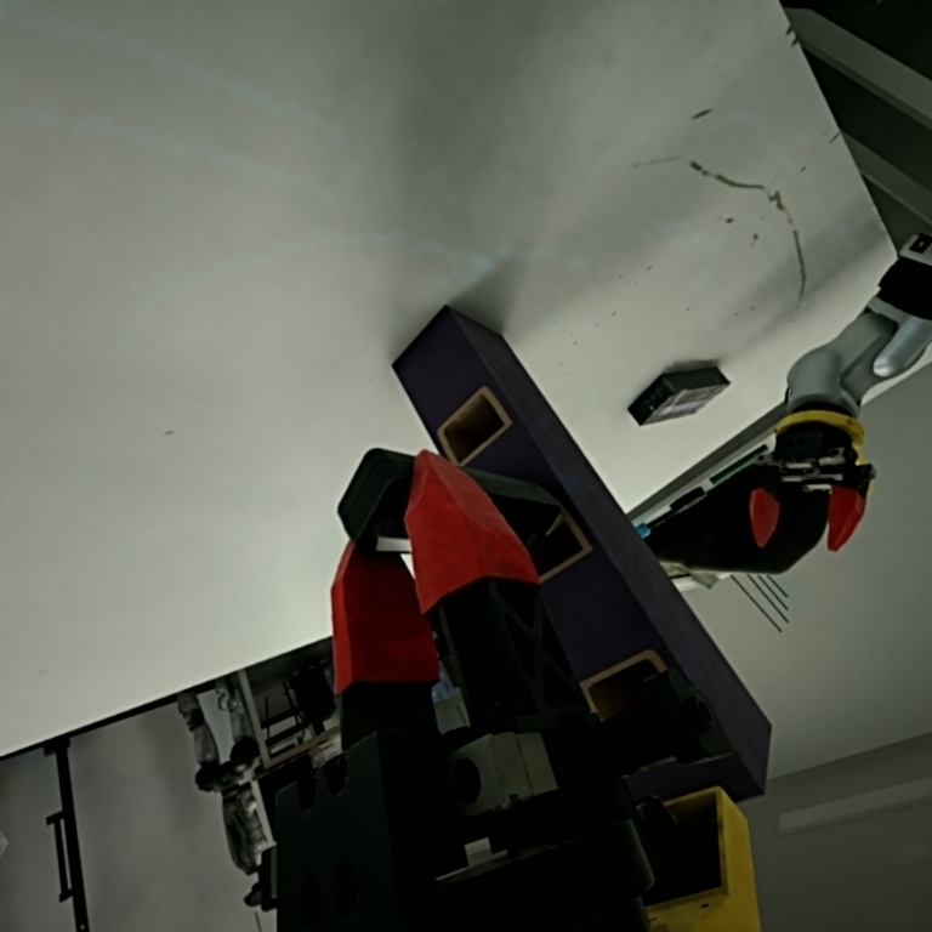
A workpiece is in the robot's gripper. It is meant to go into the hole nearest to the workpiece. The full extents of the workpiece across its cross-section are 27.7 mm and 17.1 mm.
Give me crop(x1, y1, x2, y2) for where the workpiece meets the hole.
crop(370, 360, 710, 700)
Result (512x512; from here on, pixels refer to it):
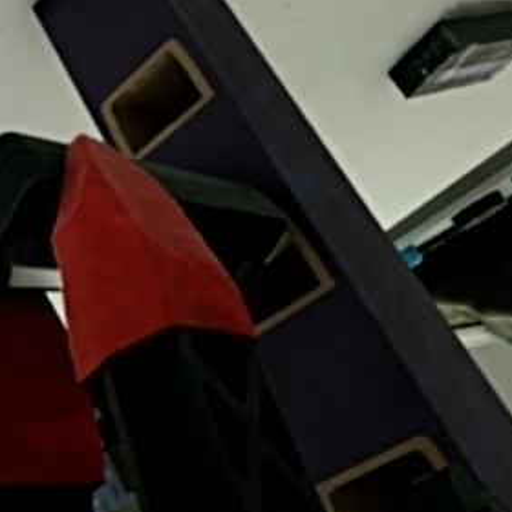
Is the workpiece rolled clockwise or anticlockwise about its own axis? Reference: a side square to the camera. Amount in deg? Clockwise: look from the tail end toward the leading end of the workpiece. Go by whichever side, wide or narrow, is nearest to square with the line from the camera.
31.8 deg clockwise
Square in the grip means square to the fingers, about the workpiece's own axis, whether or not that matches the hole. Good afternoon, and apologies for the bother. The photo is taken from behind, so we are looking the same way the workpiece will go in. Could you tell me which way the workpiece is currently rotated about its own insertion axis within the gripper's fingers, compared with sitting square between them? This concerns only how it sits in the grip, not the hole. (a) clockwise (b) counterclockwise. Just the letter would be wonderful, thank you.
b
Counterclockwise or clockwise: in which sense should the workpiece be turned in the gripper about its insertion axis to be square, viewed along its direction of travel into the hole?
Clockwise
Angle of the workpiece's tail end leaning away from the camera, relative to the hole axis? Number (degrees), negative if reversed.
6.4
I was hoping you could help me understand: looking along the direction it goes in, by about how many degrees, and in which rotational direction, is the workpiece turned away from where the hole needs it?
19.4° counterclockwise
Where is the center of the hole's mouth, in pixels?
(258, 280)
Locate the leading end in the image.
(248, 240)
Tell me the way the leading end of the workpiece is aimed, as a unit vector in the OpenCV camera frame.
[0.67, 0.16, 0.72]
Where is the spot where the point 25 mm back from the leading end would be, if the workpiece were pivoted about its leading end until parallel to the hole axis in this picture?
(203, 243)
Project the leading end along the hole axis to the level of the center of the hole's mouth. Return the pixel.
(255, 239)
